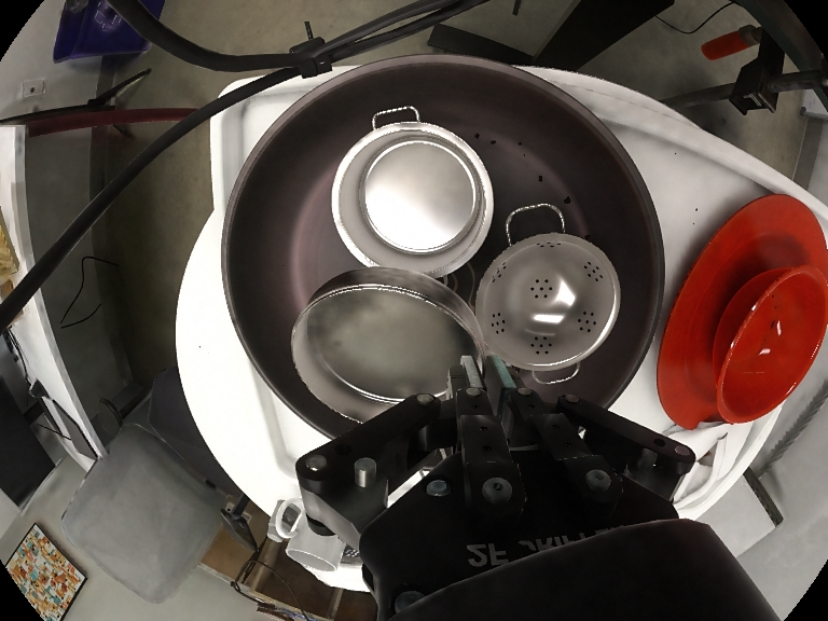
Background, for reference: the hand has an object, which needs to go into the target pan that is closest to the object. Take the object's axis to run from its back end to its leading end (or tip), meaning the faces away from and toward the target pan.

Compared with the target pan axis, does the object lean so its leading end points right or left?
left
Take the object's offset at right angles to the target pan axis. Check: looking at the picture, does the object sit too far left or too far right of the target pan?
Too far left
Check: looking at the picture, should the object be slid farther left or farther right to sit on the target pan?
Farther right
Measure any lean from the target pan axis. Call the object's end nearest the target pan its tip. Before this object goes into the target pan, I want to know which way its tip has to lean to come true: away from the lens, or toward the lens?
Away from the lens
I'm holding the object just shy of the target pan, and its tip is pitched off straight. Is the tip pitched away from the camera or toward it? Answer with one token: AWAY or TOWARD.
TOWARD
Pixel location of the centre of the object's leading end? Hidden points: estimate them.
(391, 344)
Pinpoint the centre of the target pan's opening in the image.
(428, 319)
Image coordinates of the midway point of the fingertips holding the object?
(477, 373)
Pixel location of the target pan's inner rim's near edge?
(513, 76)
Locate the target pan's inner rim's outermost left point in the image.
(226, 250)
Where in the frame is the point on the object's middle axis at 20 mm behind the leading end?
(384, 370)
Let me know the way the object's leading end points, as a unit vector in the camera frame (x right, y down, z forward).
[0.11, -0.56, 0.82]
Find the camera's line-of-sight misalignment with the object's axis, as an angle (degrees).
42
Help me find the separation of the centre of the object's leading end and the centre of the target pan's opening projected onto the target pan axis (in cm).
3.41
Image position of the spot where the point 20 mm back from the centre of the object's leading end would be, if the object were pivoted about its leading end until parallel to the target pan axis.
(382, 366)
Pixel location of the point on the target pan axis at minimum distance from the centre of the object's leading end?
(420, 349)
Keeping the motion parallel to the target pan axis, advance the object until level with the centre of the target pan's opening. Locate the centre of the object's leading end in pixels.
(403, 315)
